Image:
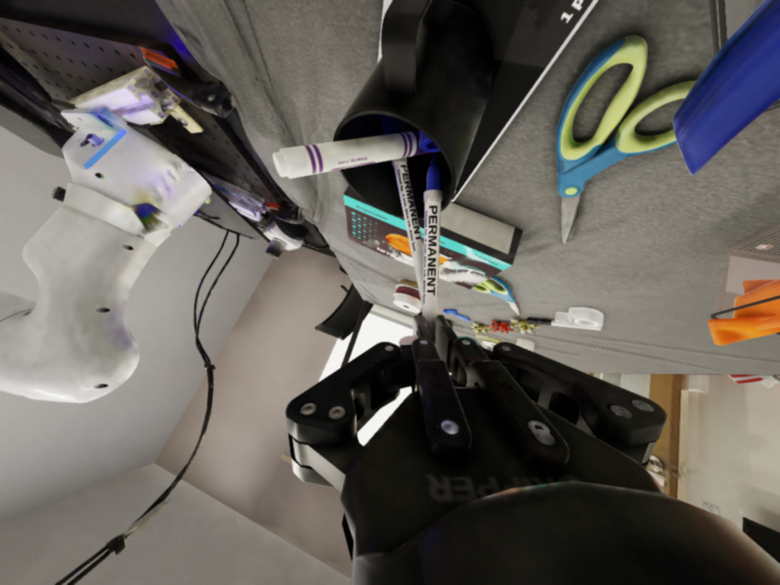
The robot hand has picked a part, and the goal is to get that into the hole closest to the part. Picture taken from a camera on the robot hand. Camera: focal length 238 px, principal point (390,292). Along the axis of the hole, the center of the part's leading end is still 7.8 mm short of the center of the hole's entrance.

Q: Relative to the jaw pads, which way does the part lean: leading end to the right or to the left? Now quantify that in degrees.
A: 0 degrees
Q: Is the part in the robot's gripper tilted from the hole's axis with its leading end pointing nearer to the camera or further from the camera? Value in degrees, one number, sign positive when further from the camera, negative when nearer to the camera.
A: 1
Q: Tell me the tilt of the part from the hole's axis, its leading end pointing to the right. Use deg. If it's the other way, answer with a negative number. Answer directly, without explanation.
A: 0
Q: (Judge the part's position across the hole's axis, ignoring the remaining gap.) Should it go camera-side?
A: No.
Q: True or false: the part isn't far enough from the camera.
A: True
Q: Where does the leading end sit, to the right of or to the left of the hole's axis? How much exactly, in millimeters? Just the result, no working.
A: right, 0.3 mm
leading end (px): (433,156)
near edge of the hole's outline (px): (433,142)
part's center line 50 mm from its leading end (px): (431,234)
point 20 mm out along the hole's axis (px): (432,177)
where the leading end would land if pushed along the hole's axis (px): (434,143)
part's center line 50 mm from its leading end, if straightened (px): (431,234)
